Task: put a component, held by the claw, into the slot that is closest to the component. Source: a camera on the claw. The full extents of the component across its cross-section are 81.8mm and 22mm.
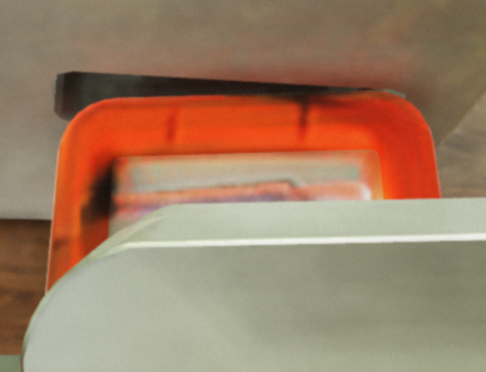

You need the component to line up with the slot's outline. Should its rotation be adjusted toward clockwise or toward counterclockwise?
It should be adjusted toward clockwise.
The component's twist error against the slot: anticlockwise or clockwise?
The twist error is anticlockwise.
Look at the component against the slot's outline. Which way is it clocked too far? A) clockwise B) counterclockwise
B
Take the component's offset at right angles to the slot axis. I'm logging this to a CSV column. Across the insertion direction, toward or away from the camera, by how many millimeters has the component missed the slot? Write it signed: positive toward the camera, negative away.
3.3
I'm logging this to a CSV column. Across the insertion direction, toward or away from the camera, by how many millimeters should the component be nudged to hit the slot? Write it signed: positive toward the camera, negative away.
-3.3
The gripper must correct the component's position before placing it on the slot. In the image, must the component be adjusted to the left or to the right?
To the left
